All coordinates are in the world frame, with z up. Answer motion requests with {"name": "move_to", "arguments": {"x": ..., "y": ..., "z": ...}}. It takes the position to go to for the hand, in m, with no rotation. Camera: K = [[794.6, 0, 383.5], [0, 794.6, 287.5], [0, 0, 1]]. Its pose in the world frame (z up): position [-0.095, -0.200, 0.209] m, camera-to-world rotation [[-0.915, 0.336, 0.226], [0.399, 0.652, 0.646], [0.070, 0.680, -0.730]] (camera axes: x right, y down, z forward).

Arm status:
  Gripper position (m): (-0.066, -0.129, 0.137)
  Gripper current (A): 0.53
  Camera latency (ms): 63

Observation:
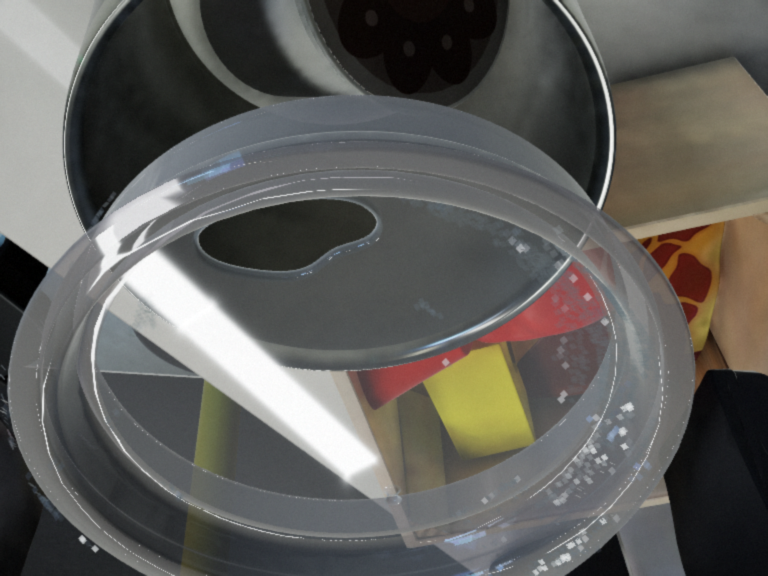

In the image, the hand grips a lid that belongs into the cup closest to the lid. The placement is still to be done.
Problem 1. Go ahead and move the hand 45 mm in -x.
{"name": "move_to", "arguments": {"x": -0.111, "y": -0.129, "z": 0.137}}
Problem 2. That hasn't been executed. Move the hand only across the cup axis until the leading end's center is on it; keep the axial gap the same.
{"name": "move_to", "arguments": {"x": -0.070, "y": -0.137, "z": 0.137}}
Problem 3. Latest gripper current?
0.53 A
